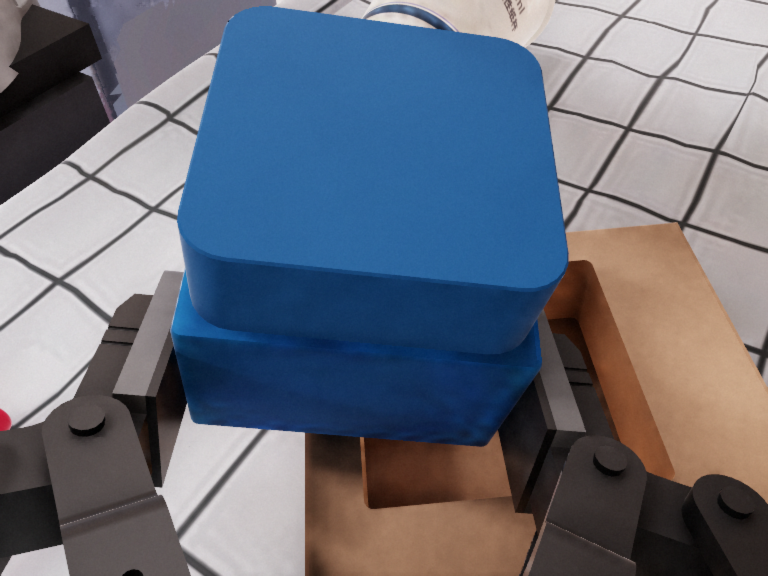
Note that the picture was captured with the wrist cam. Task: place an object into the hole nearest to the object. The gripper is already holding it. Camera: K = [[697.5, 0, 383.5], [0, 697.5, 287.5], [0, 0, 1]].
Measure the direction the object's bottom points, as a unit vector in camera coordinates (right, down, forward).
[-0.13, 0.55, 0.82]
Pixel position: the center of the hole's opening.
(492, 367)
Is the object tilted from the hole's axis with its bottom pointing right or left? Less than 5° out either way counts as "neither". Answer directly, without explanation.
left
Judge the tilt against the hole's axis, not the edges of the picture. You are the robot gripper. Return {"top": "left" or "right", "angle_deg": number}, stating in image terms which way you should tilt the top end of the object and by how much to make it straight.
{"top": "left", "angle_deg": 10.7}
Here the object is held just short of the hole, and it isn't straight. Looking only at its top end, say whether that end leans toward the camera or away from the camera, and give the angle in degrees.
Toward the camera, 8.9°
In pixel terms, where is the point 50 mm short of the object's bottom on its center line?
(378, 159)
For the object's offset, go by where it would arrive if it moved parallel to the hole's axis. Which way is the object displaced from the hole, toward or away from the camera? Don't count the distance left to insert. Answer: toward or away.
away
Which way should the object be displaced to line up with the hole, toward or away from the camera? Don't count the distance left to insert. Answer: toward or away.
toward
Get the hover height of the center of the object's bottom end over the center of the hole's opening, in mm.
11.7 mm
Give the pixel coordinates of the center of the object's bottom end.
(350, 308)
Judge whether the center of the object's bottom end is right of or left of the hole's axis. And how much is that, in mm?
left, 33.3 mm
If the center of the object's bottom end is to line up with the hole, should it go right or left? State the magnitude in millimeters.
right, 33.3 mm
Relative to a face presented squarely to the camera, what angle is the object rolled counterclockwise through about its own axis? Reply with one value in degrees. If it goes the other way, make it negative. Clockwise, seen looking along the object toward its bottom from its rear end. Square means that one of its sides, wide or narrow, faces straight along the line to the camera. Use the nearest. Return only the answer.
5.5
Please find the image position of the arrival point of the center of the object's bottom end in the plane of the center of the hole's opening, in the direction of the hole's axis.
(354, 339)
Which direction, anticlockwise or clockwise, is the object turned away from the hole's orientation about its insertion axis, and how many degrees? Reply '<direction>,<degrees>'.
clockwise,5.8
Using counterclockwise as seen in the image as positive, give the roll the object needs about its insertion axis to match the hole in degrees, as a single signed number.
5.8
